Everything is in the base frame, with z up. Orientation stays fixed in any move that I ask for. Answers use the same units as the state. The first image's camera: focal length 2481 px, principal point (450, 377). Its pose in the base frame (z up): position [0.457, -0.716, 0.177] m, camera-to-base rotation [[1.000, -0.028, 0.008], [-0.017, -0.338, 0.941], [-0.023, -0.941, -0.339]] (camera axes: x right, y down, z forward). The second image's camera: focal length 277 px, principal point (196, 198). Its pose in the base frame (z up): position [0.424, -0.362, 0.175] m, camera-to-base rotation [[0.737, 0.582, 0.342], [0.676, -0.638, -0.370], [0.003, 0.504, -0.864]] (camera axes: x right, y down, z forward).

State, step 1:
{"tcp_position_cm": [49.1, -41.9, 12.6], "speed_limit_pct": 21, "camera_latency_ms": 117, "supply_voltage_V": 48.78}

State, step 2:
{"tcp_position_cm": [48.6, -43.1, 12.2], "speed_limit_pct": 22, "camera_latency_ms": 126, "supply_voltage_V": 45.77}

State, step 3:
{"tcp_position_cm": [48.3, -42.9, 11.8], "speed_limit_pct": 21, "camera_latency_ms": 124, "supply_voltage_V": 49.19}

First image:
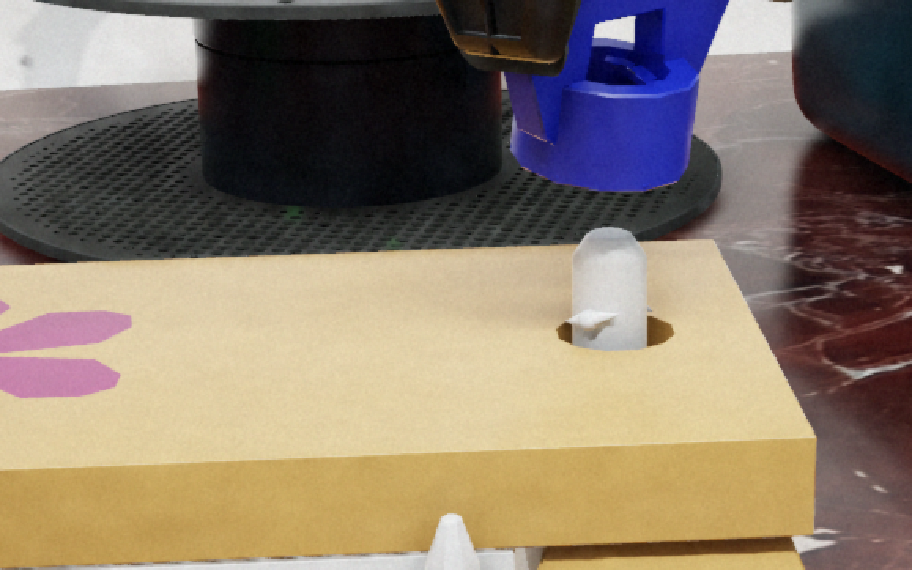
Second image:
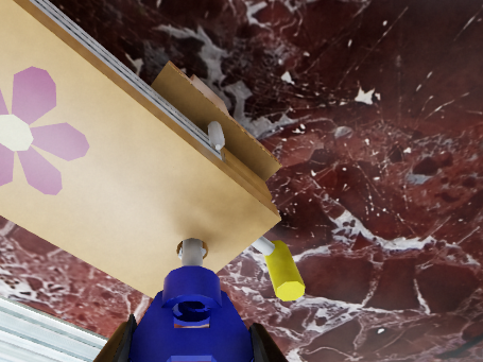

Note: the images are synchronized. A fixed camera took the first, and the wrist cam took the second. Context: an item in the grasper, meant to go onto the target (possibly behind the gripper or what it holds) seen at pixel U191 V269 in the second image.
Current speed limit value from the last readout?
21%

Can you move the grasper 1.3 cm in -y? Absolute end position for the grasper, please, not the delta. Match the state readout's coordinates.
[48.3, -44.2, 11.8]

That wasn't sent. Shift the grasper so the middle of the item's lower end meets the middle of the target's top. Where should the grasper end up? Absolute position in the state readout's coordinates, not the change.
[48.4, -43.0, 10.9]

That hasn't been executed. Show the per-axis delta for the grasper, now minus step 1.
[-0.8, -1.0, -0.8]
